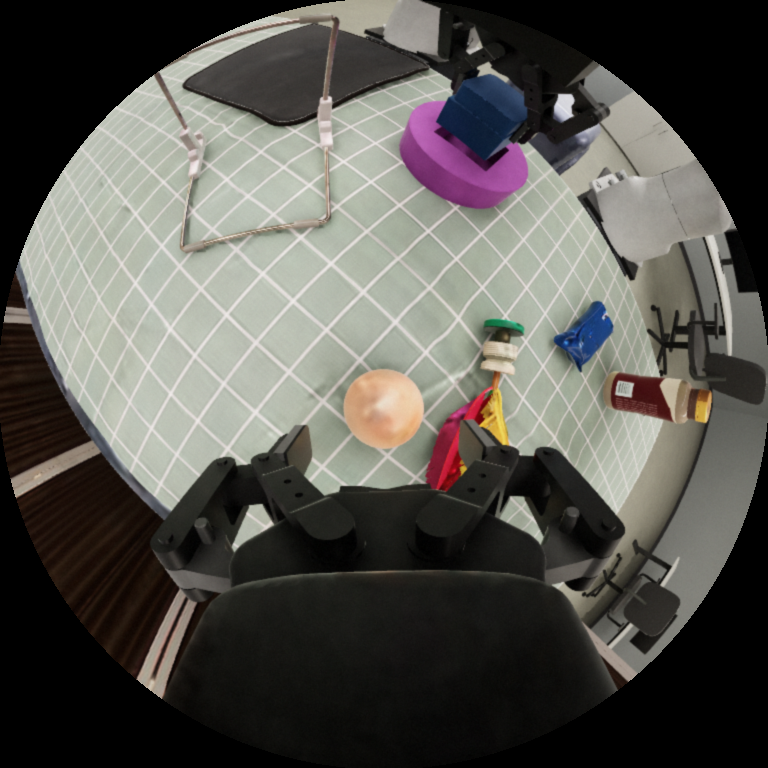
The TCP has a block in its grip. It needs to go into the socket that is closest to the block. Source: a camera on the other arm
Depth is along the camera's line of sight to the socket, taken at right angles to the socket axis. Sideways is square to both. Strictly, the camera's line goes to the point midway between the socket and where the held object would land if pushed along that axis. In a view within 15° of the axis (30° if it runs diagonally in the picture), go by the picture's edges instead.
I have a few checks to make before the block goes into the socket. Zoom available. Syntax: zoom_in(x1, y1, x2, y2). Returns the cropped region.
zoom_in(380, 80, 530, 230)
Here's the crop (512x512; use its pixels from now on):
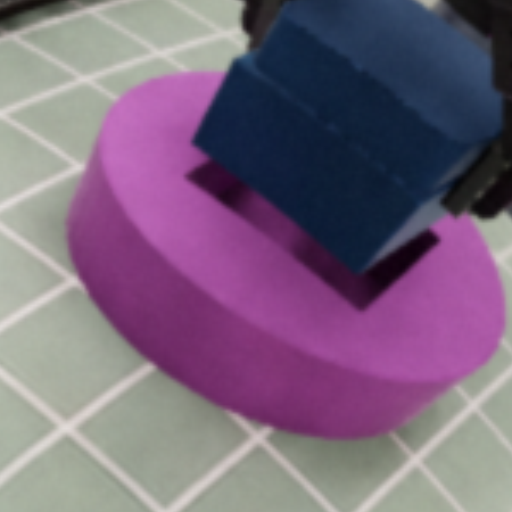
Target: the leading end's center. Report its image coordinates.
(329, 174)
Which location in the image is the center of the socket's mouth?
(322, 205)
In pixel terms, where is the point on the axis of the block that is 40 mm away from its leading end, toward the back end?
(388, 95)
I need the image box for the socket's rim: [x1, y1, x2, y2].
[182, 116, 442, 313]
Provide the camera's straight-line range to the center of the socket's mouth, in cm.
32.9 cm
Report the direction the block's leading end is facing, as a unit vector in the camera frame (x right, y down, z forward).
[-0.15, -0.15, 0.98]
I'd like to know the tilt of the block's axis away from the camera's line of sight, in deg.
53°
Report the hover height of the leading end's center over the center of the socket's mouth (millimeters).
12.3 mm
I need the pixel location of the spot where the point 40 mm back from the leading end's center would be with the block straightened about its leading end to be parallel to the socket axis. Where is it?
(393, 94)
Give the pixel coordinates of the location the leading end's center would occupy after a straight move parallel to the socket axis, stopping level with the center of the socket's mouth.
(311, 197)
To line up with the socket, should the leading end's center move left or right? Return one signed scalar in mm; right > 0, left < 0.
4.3
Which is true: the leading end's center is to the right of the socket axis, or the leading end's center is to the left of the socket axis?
left
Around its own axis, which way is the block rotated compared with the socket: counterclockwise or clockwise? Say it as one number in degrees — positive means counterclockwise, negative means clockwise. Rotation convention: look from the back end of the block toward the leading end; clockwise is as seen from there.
-4
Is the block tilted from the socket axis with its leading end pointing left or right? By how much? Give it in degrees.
right, 1°
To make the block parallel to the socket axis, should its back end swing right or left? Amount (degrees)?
right, 1°
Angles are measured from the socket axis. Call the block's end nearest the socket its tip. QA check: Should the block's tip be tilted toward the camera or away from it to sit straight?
The tip should be tilted 4° toward the camera.
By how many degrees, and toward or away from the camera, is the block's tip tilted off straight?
4 degrees, away from the camera.
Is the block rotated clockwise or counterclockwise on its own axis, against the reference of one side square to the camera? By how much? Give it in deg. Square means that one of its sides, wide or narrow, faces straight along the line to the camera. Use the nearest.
clockwise, 14°
